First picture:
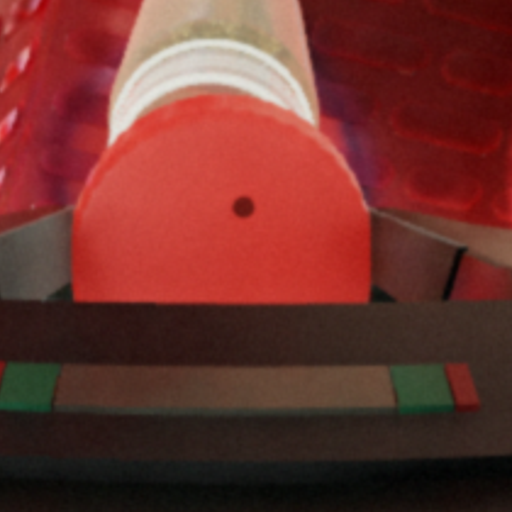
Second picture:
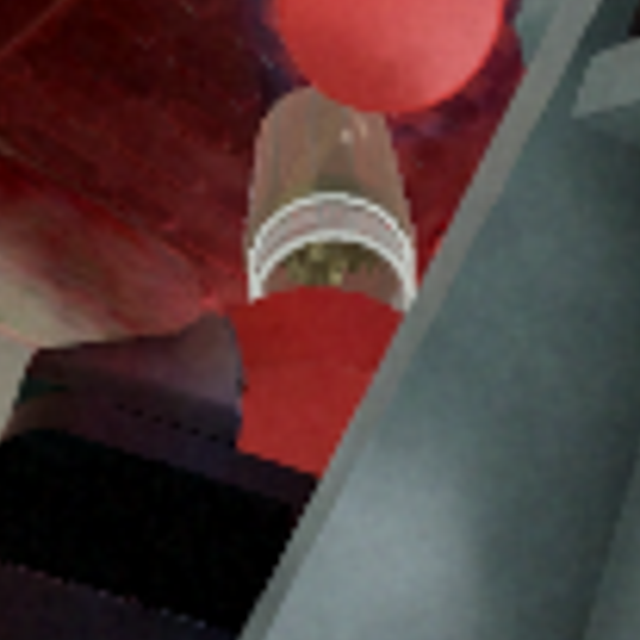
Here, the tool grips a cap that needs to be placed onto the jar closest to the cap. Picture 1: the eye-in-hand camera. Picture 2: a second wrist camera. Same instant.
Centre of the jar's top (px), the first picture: (209, 171)
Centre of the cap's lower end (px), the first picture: (221, 237)
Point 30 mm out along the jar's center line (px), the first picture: (203, 249)
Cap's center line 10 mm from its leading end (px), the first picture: (221, 253)
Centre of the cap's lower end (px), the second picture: (323, 376)
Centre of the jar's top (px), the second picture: (332, 306)
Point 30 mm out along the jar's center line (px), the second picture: (337, 389)
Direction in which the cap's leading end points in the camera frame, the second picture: [0.10, -0.59, 0.80]
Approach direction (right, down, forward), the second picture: [0.00, -0.42, 0.91]
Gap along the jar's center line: 27 mm
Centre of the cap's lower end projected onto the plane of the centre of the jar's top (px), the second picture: (321, 303)
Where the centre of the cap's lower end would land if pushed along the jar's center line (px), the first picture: (224, 169)

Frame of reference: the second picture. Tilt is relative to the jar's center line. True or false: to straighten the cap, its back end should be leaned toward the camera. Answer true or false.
true

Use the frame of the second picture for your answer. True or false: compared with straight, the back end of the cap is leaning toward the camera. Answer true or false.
false

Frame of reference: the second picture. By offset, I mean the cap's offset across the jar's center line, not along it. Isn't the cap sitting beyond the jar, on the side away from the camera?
No

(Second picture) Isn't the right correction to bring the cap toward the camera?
No

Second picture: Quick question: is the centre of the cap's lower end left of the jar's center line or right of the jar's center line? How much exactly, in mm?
2 mm left

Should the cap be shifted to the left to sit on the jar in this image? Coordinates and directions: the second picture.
No

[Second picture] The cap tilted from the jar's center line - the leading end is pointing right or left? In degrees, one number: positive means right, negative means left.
6
